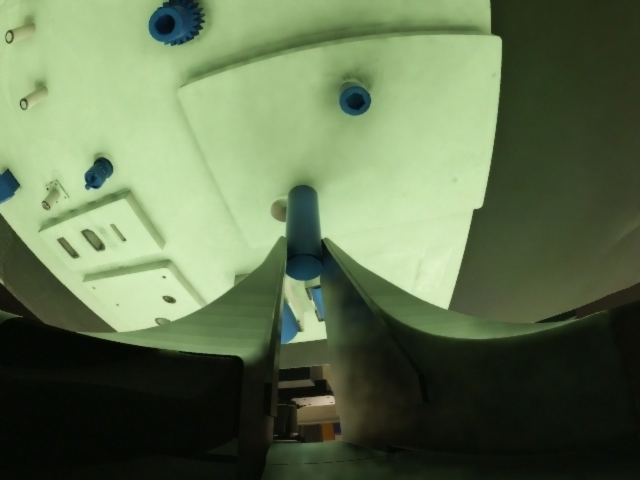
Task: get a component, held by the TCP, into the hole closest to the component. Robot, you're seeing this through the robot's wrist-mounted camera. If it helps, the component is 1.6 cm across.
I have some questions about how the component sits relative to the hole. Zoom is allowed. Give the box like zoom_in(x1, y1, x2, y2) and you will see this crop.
zoom_in(210, 130, 390, 310)
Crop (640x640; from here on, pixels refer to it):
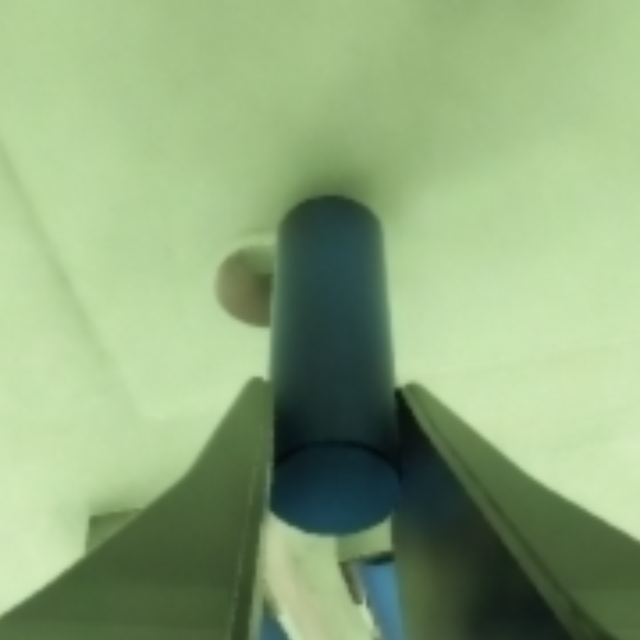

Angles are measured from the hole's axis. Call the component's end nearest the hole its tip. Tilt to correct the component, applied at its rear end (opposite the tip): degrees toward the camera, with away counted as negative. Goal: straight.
-3°

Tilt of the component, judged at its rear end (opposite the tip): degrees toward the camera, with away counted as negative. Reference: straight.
3°

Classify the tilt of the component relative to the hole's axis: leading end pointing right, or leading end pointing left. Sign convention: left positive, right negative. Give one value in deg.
0

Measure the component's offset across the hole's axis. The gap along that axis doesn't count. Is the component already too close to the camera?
Yes

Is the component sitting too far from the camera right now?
No
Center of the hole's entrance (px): [267, 287]
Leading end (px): [330, 239]
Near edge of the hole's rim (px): [267, 244]
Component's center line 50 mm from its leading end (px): [333, 492]
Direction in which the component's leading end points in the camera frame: [-0.05, -0.67, 0.74]
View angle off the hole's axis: 39°
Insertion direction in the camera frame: [-0.05, -0.71, 0.70]
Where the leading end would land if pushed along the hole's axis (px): [330, 229]
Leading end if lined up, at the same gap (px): [267, 298]
